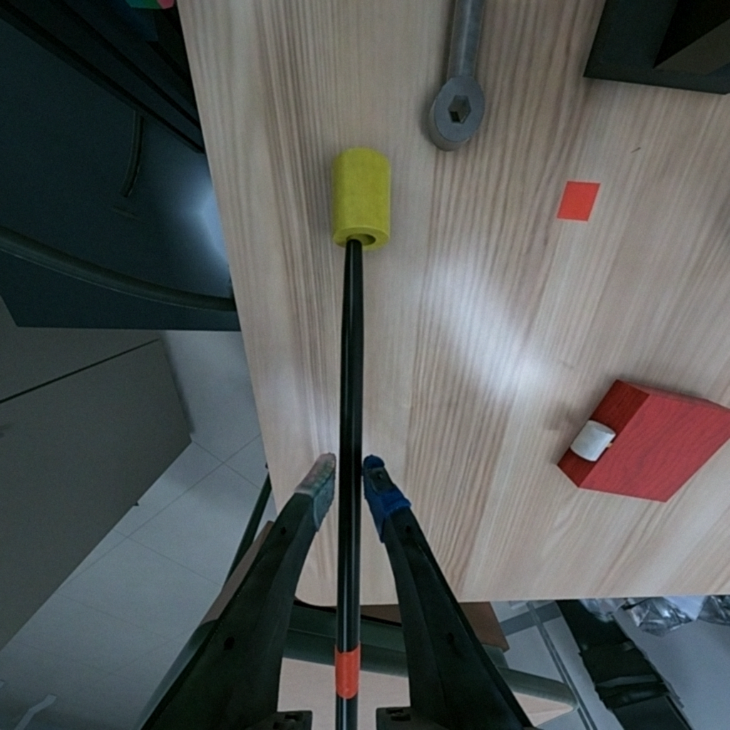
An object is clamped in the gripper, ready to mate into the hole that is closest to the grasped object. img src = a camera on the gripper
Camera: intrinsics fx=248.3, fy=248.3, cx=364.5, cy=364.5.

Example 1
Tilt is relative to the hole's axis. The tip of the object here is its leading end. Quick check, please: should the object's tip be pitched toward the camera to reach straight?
Yes
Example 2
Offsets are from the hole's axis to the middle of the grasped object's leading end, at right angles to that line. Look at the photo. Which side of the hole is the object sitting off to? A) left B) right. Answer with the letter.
A
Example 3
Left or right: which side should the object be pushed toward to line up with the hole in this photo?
right
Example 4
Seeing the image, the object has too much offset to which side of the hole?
The left
